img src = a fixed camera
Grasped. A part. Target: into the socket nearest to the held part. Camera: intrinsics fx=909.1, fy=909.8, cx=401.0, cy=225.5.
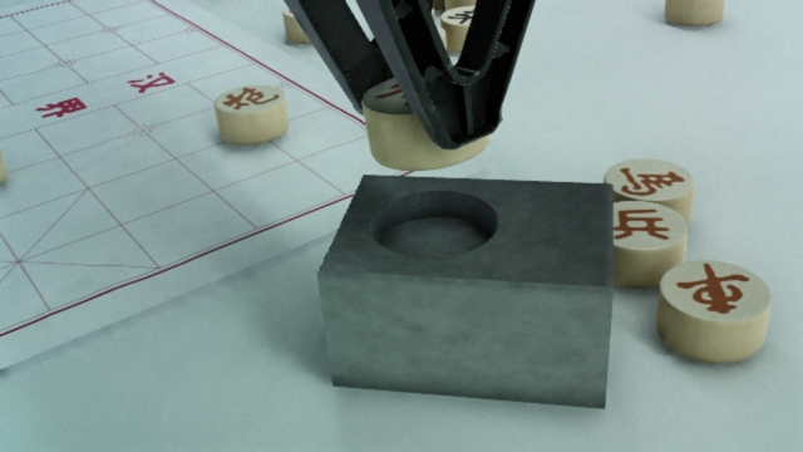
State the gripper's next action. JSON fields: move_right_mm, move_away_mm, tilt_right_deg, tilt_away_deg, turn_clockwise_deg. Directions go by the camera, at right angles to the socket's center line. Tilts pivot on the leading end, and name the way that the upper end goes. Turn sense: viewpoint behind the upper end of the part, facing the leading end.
{"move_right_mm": -0.3, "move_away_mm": 9.2, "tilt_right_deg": 5, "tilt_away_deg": -3, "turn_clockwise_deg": 0}

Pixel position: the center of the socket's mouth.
(433, 222)

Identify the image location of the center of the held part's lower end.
(431, 146)

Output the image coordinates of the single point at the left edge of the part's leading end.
(371, 154)

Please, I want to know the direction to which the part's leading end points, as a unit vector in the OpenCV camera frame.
[0.15, 0.87, 0.48]

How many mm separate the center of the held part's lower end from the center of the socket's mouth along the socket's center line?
23.9 mm

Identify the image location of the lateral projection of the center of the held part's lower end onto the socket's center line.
(428, 126)

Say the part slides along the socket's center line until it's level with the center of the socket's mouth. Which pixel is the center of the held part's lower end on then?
(436, 244)
